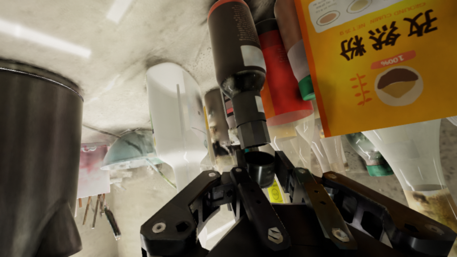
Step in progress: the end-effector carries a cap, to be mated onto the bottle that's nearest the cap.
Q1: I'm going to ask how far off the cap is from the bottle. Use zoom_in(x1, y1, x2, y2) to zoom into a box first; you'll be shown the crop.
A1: zoom_in(220, 110, 320, 210)
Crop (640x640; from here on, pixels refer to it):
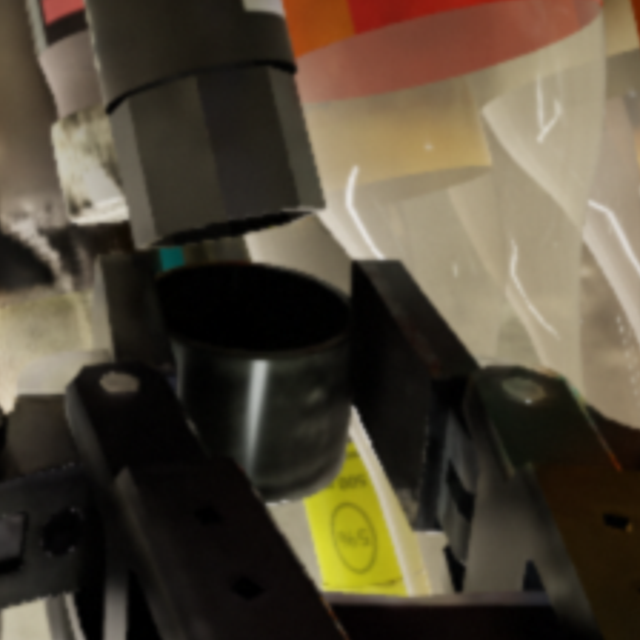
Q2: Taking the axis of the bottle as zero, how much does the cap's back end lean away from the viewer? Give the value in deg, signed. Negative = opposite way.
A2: 28
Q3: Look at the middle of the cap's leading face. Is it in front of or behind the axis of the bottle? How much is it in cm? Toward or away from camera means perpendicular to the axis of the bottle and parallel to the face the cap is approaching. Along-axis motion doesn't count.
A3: Unclear from this view: probably between 1.2 cm in front and 0.7 cm behind. I'd look again from closer, or from another side.
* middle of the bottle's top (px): (229, 229)
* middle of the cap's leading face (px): (246, 303)
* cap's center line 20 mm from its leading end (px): (238, 423)
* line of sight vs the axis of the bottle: 85 degrees
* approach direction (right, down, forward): [-0.19, -0.96, 0.22]
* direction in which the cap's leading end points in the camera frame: [0.01, -0.96, -0.28]
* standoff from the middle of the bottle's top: 1.1 cm
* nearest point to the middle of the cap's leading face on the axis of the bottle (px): (246, 302)
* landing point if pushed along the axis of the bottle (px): (229, 230)
